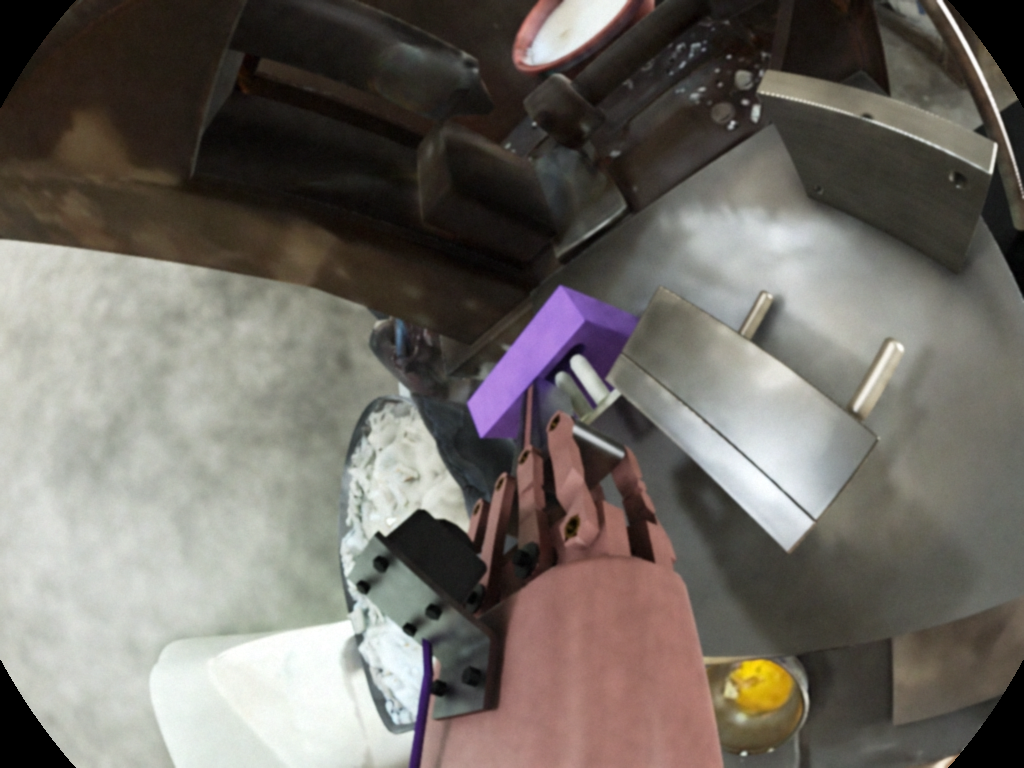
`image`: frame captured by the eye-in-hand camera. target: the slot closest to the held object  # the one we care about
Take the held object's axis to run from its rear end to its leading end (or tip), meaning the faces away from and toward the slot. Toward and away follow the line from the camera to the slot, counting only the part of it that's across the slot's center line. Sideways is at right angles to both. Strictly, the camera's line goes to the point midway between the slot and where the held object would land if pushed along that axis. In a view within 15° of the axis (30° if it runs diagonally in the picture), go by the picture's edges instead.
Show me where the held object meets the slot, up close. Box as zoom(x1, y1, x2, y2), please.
zoom(490, 300, 620, 430)
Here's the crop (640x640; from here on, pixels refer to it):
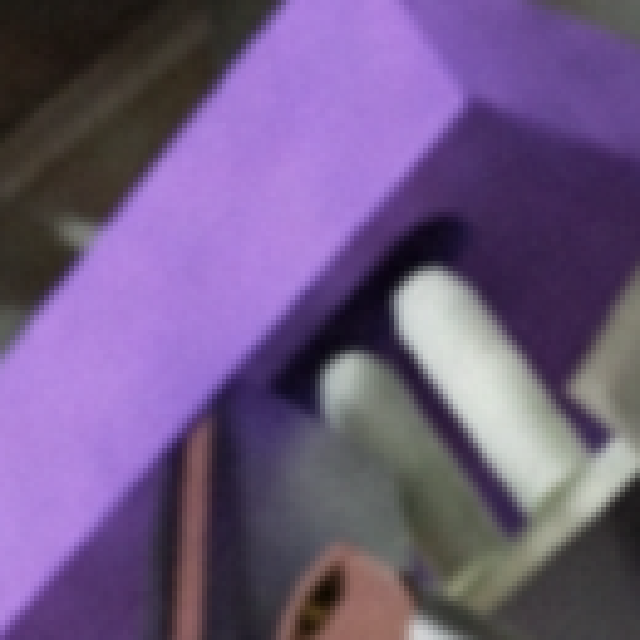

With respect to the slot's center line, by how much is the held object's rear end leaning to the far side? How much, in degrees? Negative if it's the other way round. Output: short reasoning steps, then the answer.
If it were straight, the held object would be seen about 60° from end-on
It's seen about 65° from end-on
Its rear end leans 65 - 60 = 5° to the far side, so its leading end points to the near side
Answer: 5

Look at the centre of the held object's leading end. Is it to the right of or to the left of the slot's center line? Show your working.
Leading end at [307, 409], slot at [319, 368]
Gap along the axis ≈ 3.5 mm
Pushed straight in, it lands at [294, 385]
Its miss has a component of 29.7 px left
Scale that way ≈ 9.05 px/mm
Offset = 29.7 / 9.05 = 3.3 mm
Answer: Left

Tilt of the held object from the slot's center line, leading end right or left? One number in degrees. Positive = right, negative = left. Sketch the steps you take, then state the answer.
Leading end at [307, 409]
20 mm back along its center line: [401, 553]
If it were straight, that would be at [385, 555]
The difference has a component of 14.6 px right
At about 9.52 px/mm, that's 14.6 / 9.52 = 1.5 mm
Its rear end leans asin(1.5 / 20) = 4° that way, so its leading end points left
Answer: -4

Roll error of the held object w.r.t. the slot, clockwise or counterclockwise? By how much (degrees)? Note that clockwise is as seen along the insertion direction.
Clockwise, 2 degrees

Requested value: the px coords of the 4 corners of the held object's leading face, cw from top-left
[421, 261], [461, 267], [206, 540], [163, 541]

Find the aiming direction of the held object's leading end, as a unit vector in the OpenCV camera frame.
[-0.45, -0.76, 0.48]

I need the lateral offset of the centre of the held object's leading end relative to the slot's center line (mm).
3.3 mm
